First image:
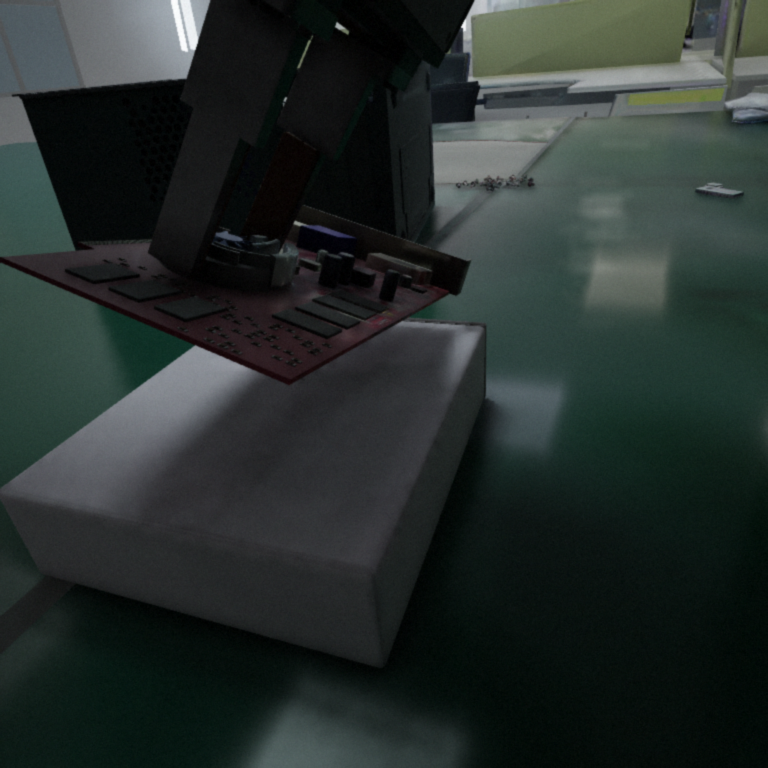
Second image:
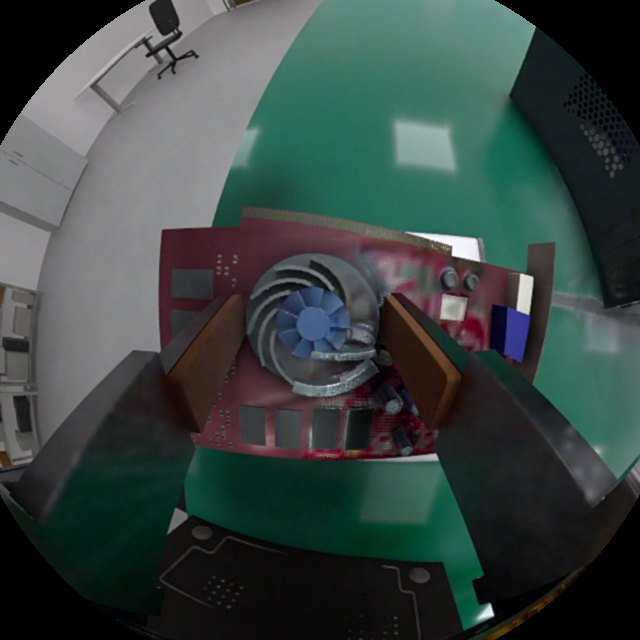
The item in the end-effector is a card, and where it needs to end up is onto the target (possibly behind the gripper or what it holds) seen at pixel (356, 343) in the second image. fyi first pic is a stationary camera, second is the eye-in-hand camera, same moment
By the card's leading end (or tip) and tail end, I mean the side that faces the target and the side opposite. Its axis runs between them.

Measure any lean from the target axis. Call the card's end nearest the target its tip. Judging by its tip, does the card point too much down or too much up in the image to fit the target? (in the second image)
up
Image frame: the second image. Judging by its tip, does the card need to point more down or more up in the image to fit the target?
down
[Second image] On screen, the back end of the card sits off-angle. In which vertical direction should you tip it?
Up
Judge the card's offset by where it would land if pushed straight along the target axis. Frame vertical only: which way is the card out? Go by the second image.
Toward the bottom
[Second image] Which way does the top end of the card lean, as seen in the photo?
Right
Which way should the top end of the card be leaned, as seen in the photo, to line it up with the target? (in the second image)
Left
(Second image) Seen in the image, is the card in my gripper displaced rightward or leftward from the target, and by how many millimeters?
Rightward, 5.7 mm
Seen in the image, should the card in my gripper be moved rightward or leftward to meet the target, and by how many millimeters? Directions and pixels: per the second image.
Leftward, 5.7 mm
